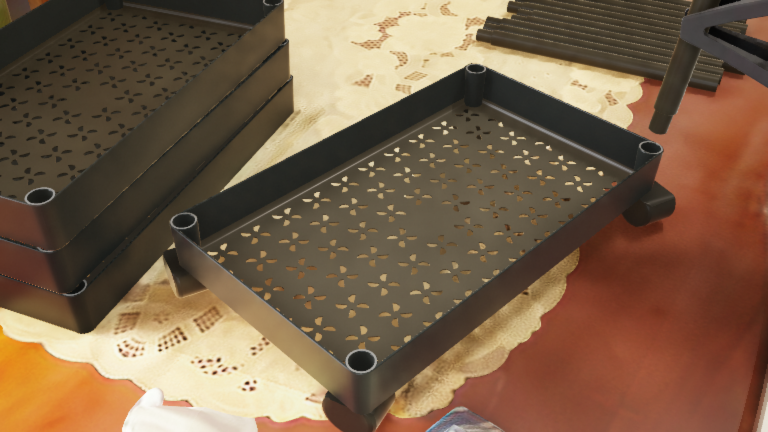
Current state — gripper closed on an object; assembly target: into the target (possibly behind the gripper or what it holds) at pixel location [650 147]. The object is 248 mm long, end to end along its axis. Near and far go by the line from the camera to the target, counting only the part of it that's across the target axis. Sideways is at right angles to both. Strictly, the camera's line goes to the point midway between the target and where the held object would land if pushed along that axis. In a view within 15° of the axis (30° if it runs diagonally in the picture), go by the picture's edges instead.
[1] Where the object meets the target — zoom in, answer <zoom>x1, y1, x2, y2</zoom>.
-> <zoom>600, 80, 700, 180</zoom>
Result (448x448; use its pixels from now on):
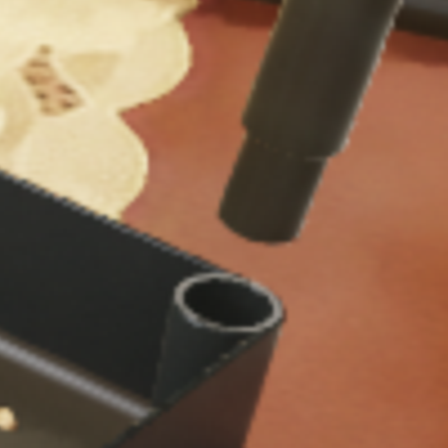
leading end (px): [257, 224]
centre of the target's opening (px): [227, 302]
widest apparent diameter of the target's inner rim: 87 px
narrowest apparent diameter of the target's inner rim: 45 px
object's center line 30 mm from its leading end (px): [318, 62]
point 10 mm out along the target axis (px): [240, 252]
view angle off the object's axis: 63 deg
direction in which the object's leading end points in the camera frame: [-0.12, 0.79, 0.60]
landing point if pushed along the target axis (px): [236, 309]
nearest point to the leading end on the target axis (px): [249, 217]
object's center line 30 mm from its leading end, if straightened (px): [298, 63]
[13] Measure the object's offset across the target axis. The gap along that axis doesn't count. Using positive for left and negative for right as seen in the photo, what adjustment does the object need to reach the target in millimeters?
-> +1.5 mm
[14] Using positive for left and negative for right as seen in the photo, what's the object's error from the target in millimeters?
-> -1.5 mm
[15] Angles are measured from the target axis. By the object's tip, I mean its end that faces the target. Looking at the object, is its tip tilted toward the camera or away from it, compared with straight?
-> toward
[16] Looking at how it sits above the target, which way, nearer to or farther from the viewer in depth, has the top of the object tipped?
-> Away from the viewer
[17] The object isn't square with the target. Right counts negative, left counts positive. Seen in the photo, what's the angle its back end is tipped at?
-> -6°
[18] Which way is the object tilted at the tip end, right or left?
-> Left
